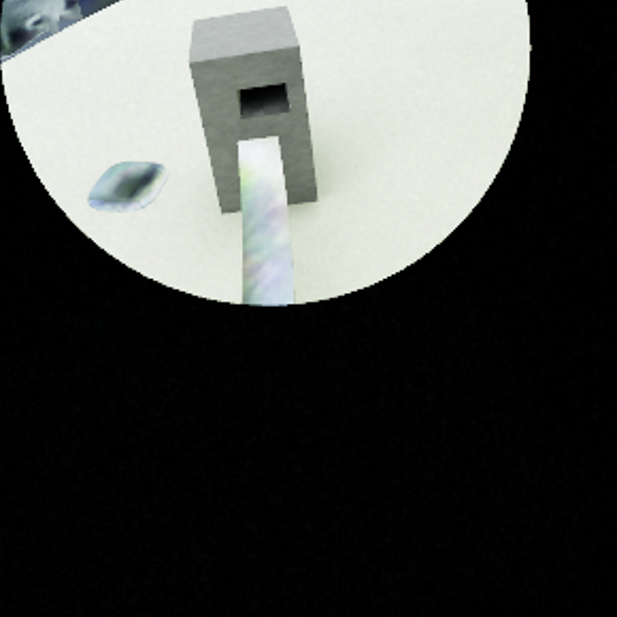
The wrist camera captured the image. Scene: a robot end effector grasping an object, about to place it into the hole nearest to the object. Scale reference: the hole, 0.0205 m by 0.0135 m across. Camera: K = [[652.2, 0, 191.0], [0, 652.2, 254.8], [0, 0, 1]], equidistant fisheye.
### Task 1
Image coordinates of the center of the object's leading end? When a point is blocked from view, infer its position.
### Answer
(258, 147)

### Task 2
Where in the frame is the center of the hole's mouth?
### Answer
(263, 101)

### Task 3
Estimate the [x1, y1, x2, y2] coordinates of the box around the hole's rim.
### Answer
[236, 82, 290, 119]

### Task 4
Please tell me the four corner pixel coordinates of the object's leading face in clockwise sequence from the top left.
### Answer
(237, 141), (277, 136), (279, 153), (240, 158)

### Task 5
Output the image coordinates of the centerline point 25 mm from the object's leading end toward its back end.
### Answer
(263, 188)

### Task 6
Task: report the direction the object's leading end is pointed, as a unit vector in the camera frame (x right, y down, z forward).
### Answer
[0.02, -0.70, 0.71]

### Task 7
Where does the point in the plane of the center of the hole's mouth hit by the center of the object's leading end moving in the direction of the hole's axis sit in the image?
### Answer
(255, 114)

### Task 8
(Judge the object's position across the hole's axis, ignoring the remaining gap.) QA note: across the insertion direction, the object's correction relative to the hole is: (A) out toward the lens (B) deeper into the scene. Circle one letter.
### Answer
A

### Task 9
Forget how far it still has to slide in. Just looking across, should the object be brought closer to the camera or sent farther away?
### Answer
closer

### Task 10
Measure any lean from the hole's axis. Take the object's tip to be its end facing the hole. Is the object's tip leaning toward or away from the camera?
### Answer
It's leaning toward the camera.
